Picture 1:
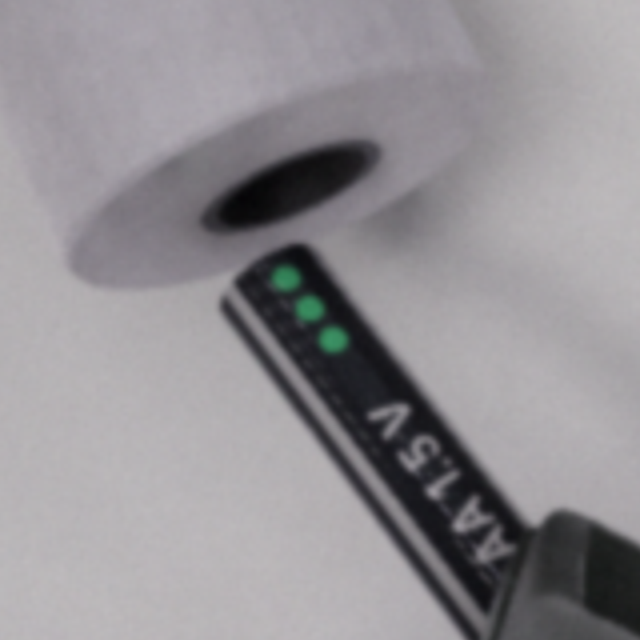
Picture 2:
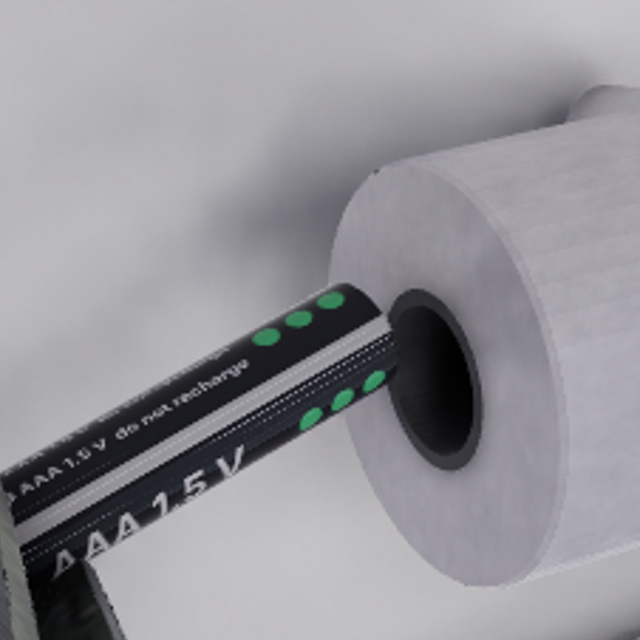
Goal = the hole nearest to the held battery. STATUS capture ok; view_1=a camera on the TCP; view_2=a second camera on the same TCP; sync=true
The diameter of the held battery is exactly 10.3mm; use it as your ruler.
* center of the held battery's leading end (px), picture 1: (266, 277)
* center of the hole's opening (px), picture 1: (293, 188)
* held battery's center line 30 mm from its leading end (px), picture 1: (465, 538)
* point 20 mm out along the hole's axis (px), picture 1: (389, 386)
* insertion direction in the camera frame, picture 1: [-0.45, -0.89, 0.09]
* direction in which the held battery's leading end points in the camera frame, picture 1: [-0.63, -0.75, 0.21]
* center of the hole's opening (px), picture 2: (430, 380)
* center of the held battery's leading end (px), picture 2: (366, 330)
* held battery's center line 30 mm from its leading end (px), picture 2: (89, 490)
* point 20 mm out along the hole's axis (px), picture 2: (234, 432)
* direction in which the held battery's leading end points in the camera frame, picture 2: [0.83, -0.49, 0.26]
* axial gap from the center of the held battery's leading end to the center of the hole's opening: 5.8 mm
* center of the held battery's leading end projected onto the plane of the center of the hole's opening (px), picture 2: (423, 315)
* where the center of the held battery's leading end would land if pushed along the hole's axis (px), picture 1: (239, 220)

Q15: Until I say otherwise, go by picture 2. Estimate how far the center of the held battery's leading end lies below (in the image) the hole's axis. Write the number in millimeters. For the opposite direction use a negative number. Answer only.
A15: -5.9

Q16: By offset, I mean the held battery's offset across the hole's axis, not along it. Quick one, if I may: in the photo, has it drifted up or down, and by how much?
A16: Up, 5.9 mm

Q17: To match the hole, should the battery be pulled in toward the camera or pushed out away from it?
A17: Pushed out

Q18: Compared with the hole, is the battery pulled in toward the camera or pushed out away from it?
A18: Pulled in

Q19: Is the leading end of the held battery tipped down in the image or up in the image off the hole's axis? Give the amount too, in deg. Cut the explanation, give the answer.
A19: up, 14 degrees

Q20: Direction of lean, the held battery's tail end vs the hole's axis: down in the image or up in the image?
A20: down

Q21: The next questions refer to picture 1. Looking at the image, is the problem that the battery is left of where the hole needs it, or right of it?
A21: It's left of it.

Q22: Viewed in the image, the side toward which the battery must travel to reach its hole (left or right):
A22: Right
